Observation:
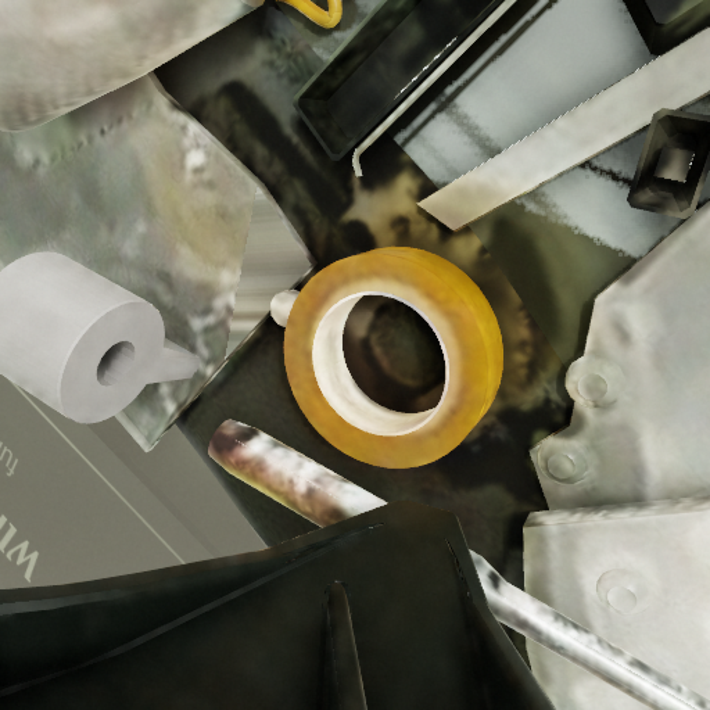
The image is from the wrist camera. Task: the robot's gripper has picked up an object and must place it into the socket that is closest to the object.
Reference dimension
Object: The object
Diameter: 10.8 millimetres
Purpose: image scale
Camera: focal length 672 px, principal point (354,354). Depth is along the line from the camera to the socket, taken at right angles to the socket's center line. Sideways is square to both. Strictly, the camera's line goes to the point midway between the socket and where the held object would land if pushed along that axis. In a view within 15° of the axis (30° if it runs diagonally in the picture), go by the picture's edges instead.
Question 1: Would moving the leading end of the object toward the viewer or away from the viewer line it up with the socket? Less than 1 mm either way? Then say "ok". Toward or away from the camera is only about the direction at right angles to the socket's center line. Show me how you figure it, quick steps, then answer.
Leading end at (221,438), socket at (116,363)
Gap along the axis ≈ 34.9 mm
Pushed straight in, it lands at (102,365)
Its miss has a component of 10.3 px toward the viewer
Scale that way ≈ 2.57 px/mm
Offset = 10.3 / 2.57 = 4.0 mm
Answer: Away
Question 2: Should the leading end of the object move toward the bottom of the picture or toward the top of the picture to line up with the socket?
Up
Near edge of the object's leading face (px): (213,433)
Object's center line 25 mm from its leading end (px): (319,494)
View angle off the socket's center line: 55 degrees
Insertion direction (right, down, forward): [-0.84, -0.44, 0.31]
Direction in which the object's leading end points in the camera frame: [-0.85, -0.42, 0.31]
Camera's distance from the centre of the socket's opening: 16.8 cm
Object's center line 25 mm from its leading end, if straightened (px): (318,497)
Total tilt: 1 degree
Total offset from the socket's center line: 4.5 mm
